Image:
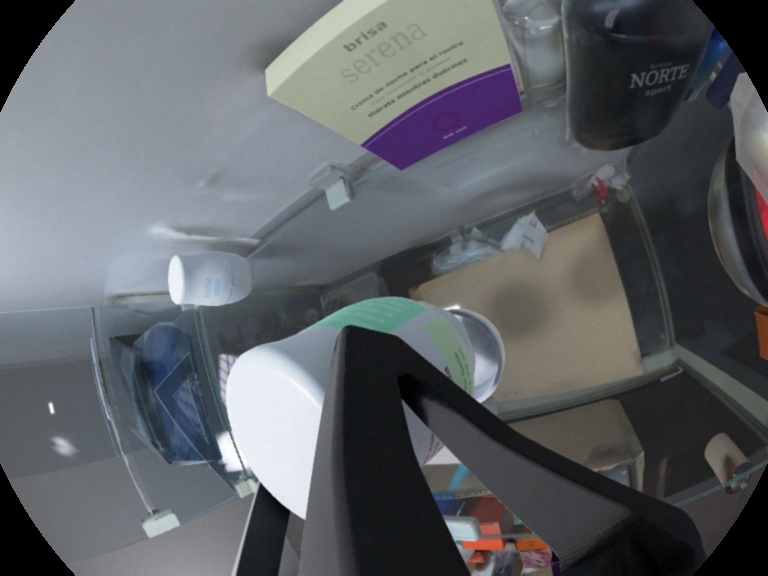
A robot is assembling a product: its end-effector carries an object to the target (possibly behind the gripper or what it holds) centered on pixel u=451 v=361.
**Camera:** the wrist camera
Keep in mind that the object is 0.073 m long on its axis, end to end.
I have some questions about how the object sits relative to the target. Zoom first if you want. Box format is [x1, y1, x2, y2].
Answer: [190, 230, 530, 570]
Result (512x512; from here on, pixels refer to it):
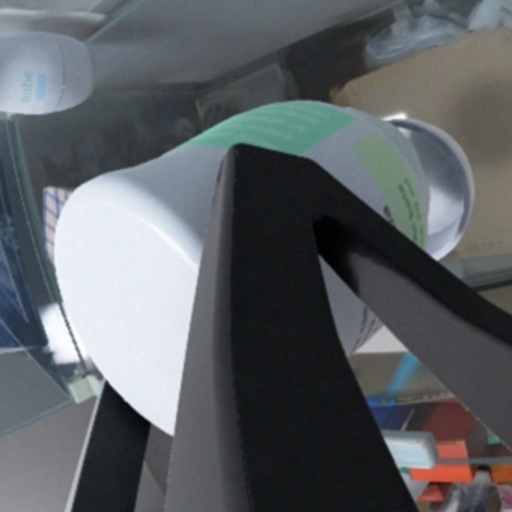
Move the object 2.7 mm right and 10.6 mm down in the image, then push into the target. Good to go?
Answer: No. Swing the object's back end 3° up in the image, pivoting on its leading end. Then make that move, and slide it straight in.
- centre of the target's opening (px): (393, 197)
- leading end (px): (346, 191)
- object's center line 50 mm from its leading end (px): (233, 273)
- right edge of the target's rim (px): (464, 205)
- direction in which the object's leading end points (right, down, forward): [0.49, -0.09, 0.86]
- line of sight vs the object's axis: 29°
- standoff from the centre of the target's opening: 33.5 mm
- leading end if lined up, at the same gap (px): (354, 230)
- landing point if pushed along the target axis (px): (387, 166)
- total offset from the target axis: 11.0 mm
